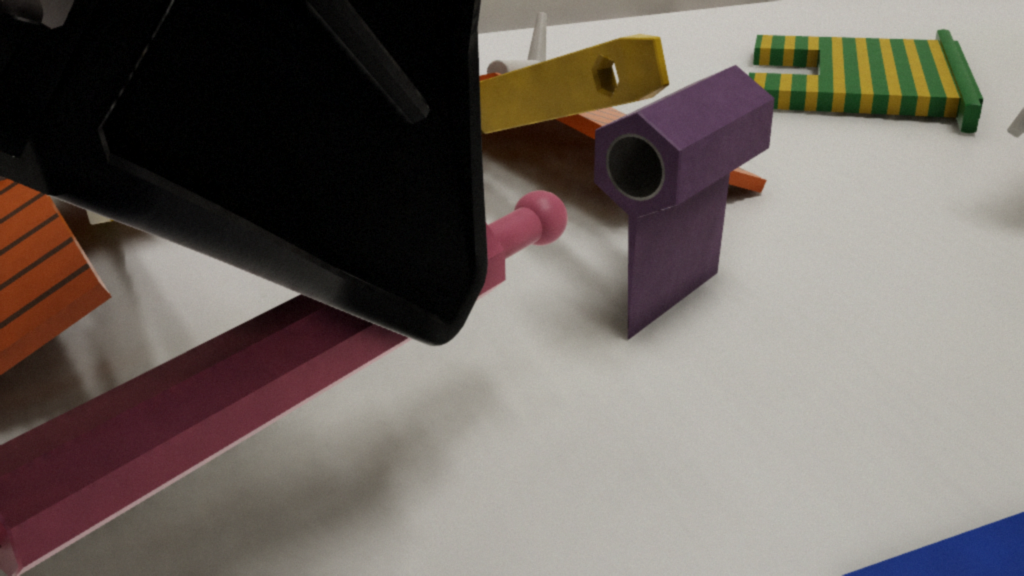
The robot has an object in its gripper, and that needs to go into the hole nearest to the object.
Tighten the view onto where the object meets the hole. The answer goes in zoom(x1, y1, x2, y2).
zoom(440, 50, 740, 350)
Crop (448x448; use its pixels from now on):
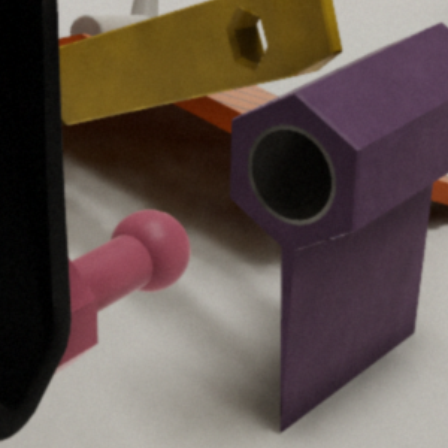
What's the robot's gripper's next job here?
Move the object 2.4 mm toward the camera. Then push it straight in.
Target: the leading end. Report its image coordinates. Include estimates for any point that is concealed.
(173, 237)
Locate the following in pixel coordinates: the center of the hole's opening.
(290, 175)
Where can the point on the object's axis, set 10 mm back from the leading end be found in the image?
(117, 268)
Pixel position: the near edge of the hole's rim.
(324, 156)
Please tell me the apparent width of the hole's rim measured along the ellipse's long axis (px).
94 px
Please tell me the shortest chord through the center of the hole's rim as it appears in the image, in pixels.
75 px
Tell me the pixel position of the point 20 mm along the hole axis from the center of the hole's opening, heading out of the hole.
(191, 229)
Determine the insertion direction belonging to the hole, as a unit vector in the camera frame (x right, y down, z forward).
[0.63, -0.38, 0.68]
